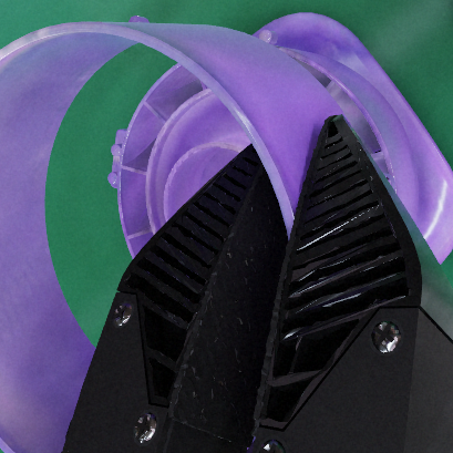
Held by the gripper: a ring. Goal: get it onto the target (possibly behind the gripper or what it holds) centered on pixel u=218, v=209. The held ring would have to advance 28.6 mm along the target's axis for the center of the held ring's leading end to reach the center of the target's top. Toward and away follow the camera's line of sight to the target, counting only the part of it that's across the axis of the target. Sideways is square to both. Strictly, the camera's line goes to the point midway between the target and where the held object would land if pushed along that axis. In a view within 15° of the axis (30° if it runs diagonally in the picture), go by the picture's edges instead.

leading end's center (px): [187, 222]
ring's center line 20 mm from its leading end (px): [150, 236]
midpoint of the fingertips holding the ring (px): [319, 125]
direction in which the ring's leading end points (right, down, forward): [0.41, -0.02, 0.91]
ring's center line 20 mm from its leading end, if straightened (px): [149, 237]
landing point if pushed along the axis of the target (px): [230, 204]

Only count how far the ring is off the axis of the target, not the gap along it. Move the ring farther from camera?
Yes

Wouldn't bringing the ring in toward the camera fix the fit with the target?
No

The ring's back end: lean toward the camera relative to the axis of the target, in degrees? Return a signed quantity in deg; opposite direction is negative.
1

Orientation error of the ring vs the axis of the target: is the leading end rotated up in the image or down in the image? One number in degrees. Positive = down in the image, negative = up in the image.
0

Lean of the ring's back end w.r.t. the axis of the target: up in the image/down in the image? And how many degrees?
0°
